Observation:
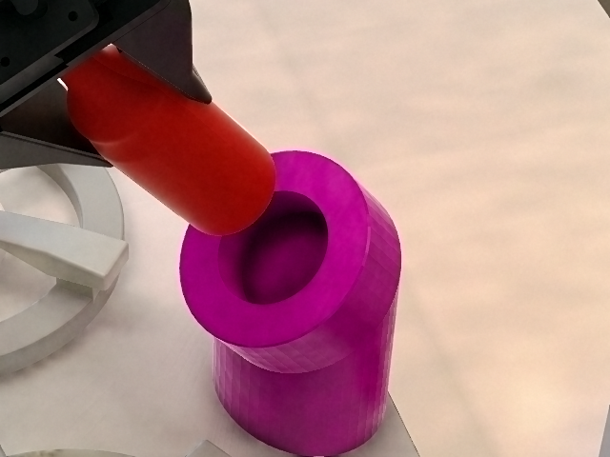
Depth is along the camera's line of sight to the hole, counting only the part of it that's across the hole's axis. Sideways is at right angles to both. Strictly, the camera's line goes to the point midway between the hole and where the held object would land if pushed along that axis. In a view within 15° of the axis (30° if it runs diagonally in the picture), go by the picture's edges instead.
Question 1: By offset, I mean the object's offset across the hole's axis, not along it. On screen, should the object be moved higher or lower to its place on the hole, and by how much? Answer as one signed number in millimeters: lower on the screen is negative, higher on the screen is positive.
-5.3 mm
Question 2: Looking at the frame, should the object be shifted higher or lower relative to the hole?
Lower
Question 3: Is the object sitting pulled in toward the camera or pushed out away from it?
Pushed out away from the camera, 11.3 mm.
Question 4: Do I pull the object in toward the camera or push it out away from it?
Pull it in toward the camera, 11.3 mm.
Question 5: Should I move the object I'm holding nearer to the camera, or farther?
I should move it nearer.
